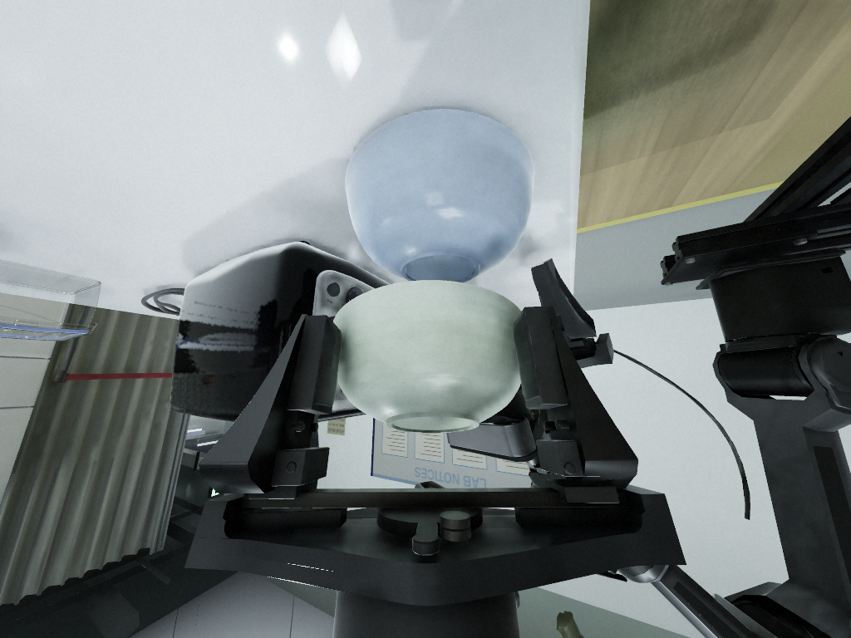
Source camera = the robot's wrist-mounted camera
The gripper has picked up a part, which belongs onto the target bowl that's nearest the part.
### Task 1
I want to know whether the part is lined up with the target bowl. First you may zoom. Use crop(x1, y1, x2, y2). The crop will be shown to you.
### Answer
crop(300, 200, 600, 500)
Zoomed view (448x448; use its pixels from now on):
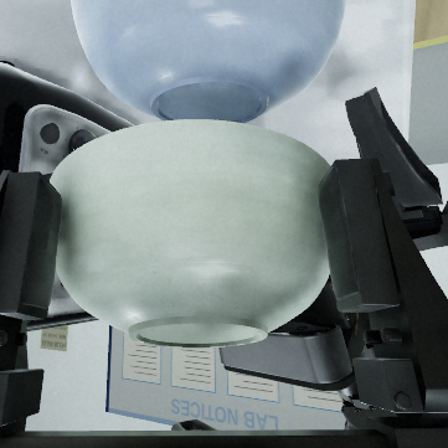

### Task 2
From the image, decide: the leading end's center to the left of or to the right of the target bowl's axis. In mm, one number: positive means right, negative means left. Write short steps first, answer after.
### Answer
Leading end at [193, 209], target bowl at [208, 108]
Gap along the axis ≈ 44.9 mm
Pushed straight on, it lands at [192, 120]
Its miss has a component of 16.1 px left
Scale that way ≈ 2.07 px/mm
Offset = 16.1 / 2.07 = 7.8 mm
Final answer: -7.8

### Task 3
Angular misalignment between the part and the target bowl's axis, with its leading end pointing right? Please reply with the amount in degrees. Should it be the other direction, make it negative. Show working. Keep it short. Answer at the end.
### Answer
Leading end at [193, 209]
50 mm back along its center line: [195, 320]
If it were straight, that would be at [194, 321]
The difference has a component of 1.9 px right
At about 2.36 px/mm, that's 1.9 / 2.36 = 0.8 mm
Its rear end leans asin(0.8 / 50) = 1° that way, so its leading end points left
Final answer: -1

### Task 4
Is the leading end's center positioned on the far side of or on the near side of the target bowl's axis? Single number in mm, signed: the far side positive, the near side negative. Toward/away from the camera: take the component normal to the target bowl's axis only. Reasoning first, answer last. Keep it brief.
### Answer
Leading end at [193, 209], target bowl at [208, 108]
Gap along the axis ≈ 44.9 mm
Pushed straight on, it lands at [192, 120]
Its miss has a component of 11.4 px to the far side
Scale that way ≈ 0.81 px/mm
Offset = 11.4 / 0.81 = 14.1 mm
Final answer: 14.1

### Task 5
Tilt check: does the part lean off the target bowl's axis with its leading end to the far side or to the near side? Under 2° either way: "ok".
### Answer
Far side

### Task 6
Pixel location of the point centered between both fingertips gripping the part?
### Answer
[186, 177]

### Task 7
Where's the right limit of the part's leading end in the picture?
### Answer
[333, 206]

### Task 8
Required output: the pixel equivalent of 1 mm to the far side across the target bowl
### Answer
0.9

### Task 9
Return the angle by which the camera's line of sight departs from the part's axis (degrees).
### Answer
62°

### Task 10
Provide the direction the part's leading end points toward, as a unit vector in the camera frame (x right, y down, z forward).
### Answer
[-0.01, -0.84, 0.54]

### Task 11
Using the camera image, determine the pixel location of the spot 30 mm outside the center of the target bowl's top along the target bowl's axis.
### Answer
[210, 171]

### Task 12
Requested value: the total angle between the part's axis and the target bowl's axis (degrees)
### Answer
19°
